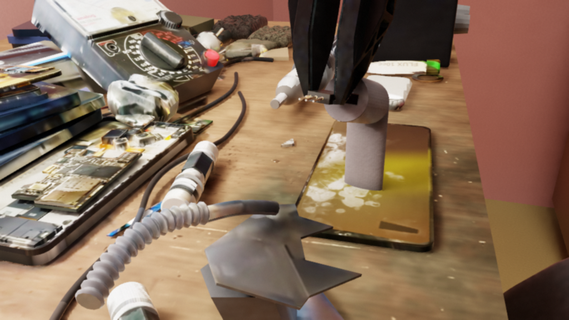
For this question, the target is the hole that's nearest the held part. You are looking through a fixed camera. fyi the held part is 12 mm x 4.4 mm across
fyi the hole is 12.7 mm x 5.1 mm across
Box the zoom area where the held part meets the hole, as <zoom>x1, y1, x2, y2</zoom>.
<zoom>280, 30, 380, 130</zoom>
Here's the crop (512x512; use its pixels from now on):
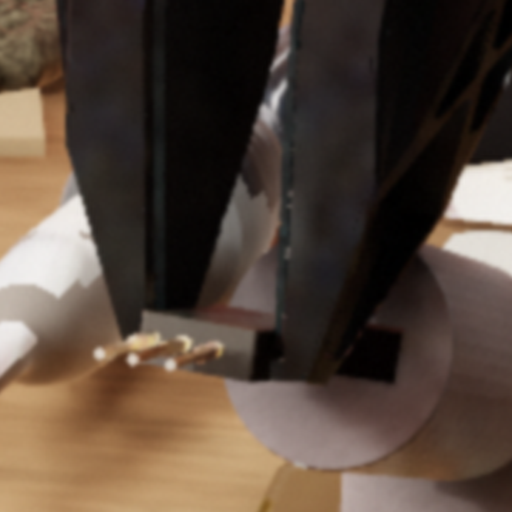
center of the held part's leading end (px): [277, 339]
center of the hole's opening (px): [334, 346]
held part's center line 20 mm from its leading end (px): [189, 349]
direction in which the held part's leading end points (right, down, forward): [0.46, -0.15, 0.88]
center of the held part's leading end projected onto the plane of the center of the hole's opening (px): [297, 343]

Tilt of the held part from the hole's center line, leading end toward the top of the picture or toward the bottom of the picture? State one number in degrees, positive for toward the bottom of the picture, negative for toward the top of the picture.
-6

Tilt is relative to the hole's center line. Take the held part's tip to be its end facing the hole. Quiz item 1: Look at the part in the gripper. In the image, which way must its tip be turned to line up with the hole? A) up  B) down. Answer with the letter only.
B

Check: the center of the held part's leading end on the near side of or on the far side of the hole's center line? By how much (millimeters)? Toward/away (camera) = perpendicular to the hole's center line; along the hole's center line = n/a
3.5 mm to the far side

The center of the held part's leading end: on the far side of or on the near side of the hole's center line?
far side

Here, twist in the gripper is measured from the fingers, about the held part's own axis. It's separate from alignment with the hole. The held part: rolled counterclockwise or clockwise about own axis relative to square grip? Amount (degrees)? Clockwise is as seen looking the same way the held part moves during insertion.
1 deg clockwise
